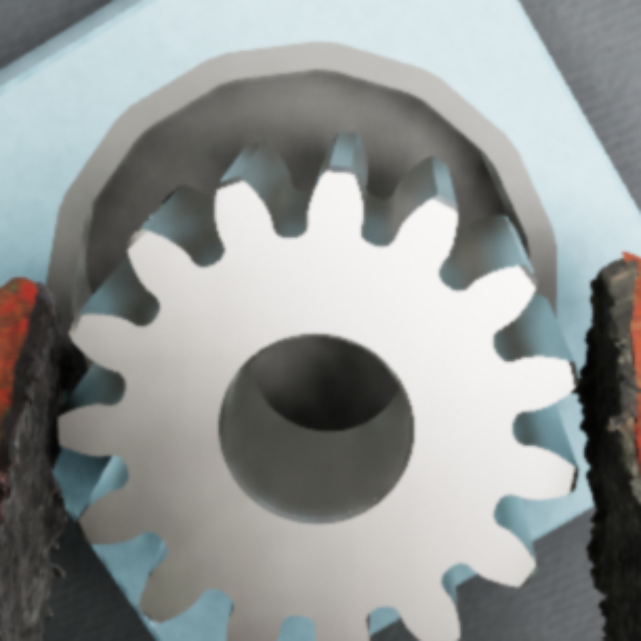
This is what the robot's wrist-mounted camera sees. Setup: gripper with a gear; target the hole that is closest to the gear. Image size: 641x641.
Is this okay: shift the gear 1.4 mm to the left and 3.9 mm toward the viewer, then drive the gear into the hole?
Not yet. Swing the gear's rear end 5° to the right and 5° away from the viewer, pivoting on its leading end. Then make that move, and push it straight in.
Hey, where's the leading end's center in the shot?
(328, 353)
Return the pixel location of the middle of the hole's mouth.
(304, 297)
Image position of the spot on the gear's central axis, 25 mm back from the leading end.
(316, 428)
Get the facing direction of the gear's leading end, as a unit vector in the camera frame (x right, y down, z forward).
[0.04, -0.12, 0.99]
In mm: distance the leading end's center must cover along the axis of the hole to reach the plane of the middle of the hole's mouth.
6.5 mm
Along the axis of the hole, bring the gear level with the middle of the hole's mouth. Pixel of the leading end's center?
(324, 332)
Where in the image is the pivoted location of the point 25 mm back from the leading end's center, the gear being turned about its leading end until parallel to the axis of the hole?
(345, 451)
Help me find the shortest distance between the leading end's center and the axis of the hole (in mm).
4.1 mm
